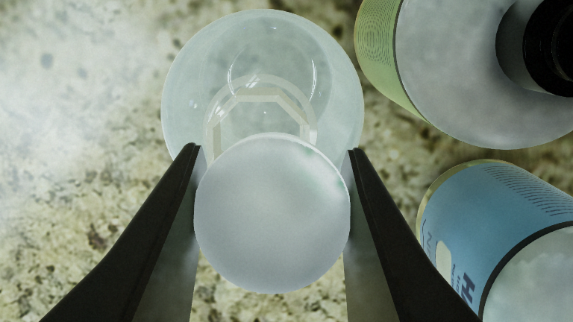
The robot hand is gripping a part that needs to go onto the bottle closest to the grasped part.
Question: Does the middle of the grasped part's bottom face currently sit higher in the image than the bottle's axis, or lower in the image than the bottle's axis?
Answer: lower
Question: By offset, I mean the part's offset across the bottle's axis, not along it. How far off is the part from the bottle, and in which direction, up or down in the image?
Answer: 10 mm down
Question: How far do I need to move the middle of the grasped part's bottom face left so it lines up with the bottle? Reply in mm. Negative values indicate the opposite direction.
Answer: 3
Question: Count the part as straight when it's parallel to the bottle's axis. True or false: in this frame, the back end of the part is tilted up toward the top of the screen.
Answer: True
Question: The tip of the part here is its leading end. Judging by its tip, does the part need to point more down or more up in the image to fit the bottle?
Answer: up
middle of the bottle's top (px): [258, 146]
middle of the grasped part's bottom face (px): [273, 201]
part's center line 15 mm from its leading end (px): [272, 213]
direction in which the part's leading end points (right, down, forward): [-0.02, -0.07, 1.00]
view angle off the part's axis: 8.3 deg
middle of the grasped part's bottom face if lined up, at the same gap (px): [257, 152]
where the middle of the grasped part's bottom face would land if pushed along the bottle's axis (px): [273, 192]
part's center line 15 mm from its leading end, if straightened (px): [272, 226]
